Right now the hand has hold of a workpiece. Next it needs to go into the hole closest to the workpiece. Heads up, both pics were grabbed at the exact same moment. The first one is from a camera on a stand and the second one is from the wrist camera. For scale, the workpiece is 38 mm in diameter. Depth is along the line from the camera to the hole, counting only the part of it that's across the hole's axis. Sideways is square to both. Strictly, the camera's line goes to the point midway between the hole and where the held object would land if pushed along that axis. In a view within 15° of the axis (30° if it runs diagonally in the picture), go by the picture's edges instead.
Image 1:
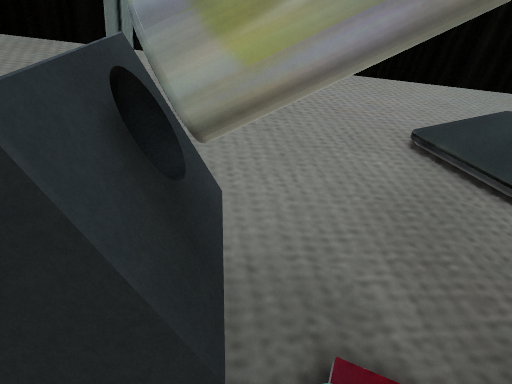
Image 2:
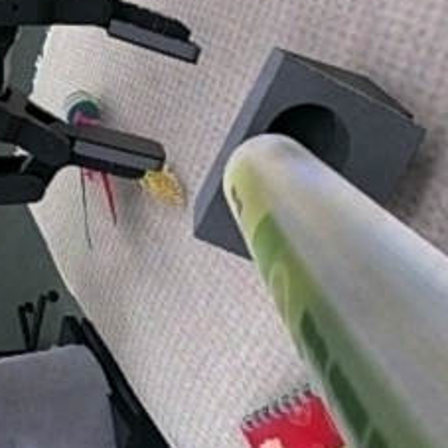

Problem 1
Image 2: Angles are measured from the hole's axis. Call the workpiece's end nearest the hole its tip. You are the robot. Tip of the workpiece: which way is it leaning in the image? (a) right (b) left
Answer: b
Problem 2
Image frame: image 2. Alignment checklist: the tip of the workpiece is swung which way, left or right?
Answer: left
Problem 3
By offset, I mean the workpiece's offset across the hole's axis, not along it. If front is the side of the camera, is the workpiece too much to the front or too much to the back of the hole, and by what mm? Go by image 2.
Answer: Too much to the back, 0.6 mm.
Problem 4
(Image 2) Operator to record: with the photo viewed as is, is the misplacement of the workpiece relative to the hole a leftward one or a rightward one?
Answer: Leftward
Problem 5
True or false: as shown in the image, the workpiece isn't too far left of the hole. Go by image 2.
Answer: False
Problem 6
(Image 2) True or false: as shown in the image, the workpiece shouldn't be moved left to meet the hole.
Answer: True
